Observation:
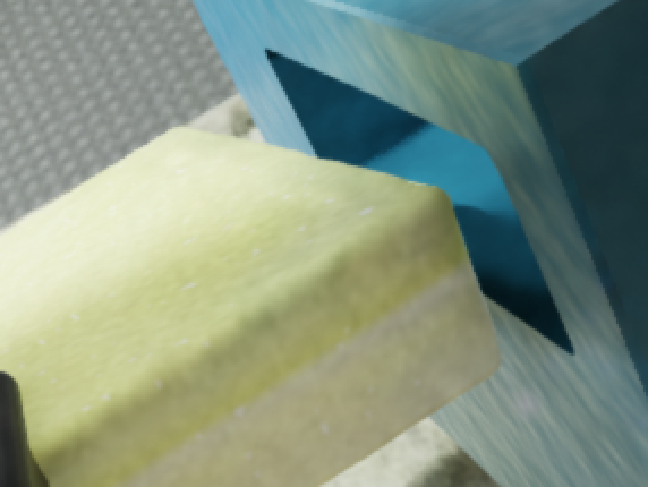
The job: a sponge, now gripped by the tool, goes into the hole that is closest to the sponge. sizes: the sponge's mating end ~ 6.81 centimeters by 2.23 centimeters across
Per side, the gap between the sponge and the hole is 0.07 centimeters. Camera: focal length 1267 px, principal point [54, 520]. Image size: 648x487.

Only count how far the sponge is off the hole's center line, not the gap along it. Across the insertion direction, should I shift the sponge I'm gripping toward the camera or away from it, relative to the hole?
I should shift it toward the camera.

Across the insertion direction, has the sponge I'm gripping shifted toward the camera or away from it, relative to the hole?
It has shifted away from the camera.

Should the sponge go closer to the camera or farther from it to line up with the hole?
Closer

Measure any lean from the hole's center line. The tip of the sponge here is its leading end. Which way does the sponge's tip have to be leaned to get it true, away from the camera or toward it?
Toward
